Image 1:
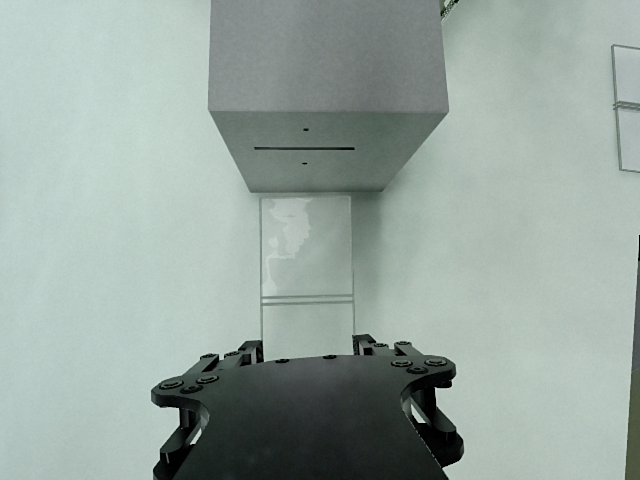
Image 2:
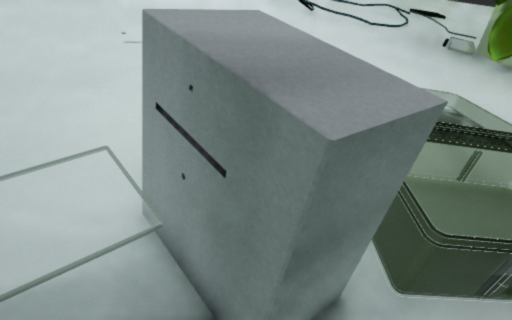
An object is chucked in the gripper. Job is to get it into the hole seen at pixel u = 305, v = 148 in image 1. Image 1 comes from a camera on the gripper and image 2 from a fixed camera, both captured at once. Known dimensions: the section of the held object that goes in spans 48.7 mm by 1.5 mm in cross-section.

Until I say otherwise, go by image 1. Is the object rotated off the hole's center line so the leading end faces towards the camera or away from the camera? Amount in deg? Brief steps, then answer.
If it were straight, the object would be seen about 73° from end-on
It's seen about 78° from end-on
Its back end leans 78 - 73 = 5° away from the camera, so its leading end points towards the camera
Answer: towards, 5°
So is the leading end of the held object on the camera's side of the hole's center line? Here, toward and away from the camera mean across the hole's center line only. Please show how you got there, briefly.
Image 1: leading end at (305, 196), hole at (305, 148)
Image 2: leading end at (133, 181), hole at (186, 136)
Let g be the gap along the axis, d the offset away from image 1's camera, and s the offset to the right in image 1
s ≈ -0.3 mm
In image 1 it looks 24.4 mm out along the axis: 0.91 g + 0.42 d = 24.4
In image 2 it looks 11.1 mm across the axis (down is positive): 0.81 d + 0.59 s = 11.1
Solving: g = 20.4 mm, d = 13.9 mm
Answer: no
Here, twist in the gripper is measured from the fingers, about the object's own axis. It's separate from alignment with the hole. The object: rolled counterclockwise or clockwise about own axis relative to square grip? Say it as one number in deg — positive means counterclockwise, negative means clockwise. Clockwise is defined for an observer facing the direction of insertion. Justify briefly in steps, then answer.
Across its leading end, its midline runs from (259, 196) to (351, 195)
Square in the fingers, that would run from (259, 197) to (351, 195)
So it's rolled about 1° clockwise
Answer: -1
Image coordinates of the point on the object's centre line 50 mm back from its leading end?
(307, 291)
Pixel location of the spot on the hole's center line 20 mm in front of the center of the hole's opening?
(306, 187)
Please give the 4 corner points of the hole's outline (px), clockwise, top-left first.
(253, 147), (355, 147), (354, 150), (254, 149)
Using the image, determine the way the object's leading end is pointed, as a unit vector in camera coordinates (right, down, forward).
[-0.02, -1.00, 0.07]
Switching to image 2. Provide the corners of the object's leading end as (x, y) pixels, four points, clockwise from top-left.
(107, 144), (165, 223), (166, 226), (107, 147)
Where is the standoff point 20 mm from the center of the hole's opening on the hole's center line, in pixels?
(134, 148)
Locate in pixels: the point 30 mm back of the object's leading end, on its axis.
(39, 215)
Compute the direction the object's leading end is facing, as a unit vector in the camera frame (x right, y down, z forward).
[0.77, -0.32, 0.55]
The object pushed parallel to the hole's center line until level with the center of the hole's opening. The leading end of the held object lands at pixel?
(184, 166)
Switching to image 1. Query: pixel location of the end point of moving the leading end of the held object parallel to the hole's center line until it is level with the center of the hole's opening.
(304, 159)
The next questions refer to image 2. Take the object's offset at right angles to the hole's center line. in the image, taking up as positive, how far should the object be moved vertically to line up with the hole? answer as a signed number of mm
+10.7 mm
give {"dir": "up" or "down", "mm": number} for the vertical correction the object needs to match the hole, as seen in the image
{"dir": "up", "mm": 10.7}
